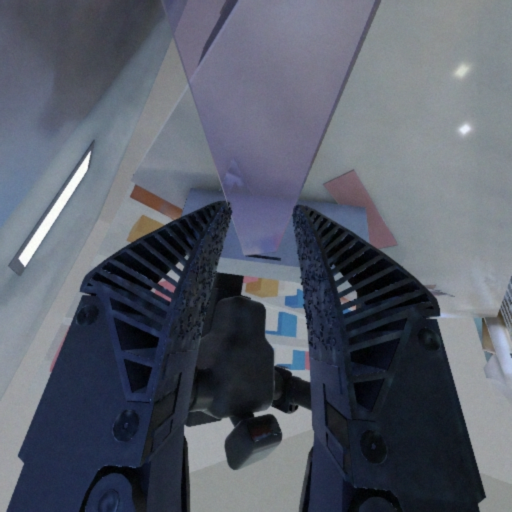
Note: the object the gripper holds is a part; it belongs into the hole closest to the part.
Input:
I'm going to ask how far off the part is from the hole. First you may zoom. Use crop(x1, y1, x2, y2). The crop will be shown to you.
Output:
crop(160, 160, 320, 320)
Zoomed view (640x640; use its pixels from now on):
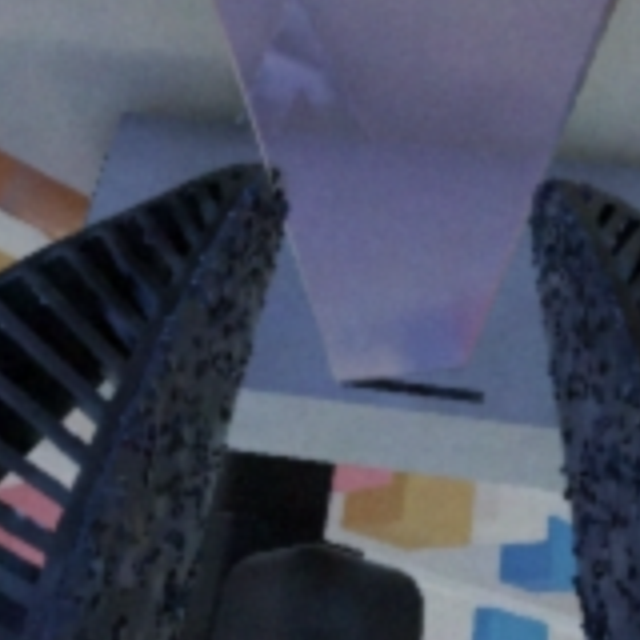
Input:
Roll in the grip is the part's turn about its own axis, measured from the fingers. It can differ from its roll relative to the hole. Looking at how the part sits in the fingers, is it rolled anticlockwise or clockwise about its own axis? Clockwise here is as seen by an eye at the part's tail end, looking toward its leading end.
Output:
anticlockwise
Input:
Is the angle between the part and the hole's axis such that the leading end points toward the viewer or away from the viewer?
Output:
away
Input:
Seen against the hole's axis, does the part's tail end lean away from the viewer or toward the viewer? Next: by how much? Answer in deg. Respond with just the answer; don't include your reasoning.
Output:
toward, 11°
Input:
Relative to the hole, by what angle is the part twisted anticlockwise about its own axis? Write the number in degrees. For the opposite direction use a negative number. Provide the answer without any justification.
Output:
15
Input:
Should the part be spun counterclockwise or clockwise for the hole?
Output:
Clockwise
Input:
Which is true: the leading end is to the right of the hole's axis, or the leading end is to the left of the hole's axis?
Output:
left
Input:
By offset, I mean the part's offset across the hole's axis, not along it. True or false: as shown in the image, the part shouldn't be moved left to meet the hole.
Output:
True
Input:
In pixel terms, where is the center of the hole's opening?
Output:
(411, 388)
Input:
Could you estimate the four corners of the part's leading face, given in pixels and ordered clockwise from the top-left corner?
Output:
(336, 378), (462, 363), (463, 370), (337, 385)
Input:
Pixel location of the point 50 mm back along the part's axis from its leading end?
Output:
(404, 304)
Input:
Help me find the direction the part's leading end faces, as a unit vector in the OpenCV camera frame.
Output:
[0.01, 0.21, 0.98]
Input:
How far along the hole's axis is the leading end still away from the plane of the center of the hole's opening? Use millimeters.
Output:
11 mm
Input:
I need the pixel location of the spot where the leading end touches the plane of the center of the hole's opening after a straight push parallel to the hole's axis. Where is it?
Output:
(399, 394)
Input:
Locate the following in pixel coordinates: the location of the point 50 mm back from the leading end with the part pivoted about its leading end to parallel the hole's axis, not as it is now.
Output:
(407, 247)
